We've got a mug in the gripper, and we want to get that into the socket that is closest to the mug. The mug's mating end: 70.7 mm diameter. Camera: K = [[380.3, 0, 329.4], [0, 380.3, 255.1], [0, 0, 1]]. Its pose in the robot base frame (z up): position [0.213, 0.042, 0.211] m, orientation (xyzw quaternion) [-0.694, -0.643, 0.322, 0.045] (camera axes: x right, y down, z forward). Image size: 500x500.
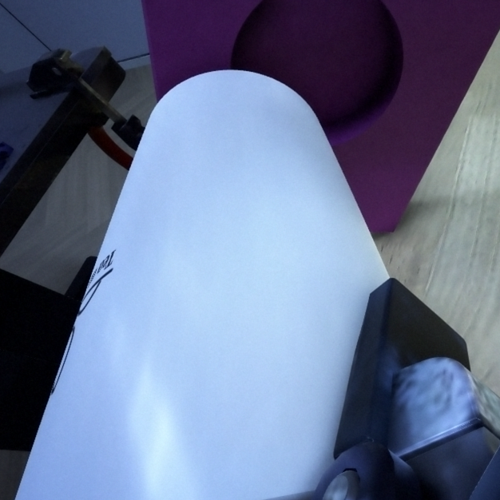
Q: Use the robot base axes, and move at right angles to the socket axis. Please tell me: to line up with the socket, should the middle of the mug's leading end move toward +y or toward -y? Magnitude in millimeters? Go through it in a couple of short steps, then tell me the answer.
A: Move to the right ≈ 37.0 mm, along [-0.22, 0.91, -0.34]
Move further from the camera ≈ -12.3 mm, along [0.08, -0.34, -0.94]
y: 37.0 × 0.91 + -12.3 × -0.34 = 37.9 mm
So: 37.9 mm +y
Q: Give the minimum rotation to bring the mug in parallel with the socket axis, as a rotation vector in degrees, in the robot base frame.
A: [-1, 3, -1]
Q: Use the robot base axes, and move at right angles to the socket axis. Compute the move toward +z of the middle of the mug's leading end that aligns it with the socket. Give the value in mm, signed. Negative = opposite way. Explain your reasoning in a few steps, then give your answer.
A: Move to the right ≈ 37.0 mm, along [-0.22, 0.91, -0.34]
Move further from the camera ≈ -12.3 mm, along [0.08, -0.34, -0.94]
z: 37.0 × -0.34 + -12.3 × -0.94 = -1.0 mm
So: -1.0
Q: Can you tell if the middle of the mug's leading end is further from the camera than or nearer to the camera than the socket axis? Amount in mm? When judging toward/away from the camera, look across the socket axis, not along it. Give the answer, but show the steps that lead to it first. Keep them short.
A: Leading end at (240, 152), socket at (319, 78)
Gap along the axis ≈ 23.3 mm
Pushed straight in, it lands at (238, 117)
Its miss has a component of 26.5 px further from the camera
Scale that way ≈ 2.16 px/mm
Offset = 26.5 / 2.16 = 12.3 mm
So: 12.3 mm further
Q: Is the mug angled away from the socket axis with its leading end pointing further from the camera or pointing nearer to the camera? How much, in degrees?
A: 3 degrees further
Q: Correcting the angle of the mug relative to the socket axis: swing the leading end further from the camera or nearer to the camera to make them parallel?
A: nearer
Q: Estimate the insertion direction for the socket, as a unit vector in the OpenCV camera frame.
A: [-0.18, -0.80, 0.57]
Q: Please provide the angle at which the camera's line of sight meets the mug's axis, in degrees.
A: 36
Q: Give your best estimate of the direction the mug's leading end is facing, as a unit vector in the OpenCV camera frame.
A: [-0.17, -0.77, 0.61]
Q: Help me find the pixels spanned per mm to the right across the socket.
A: 2.4
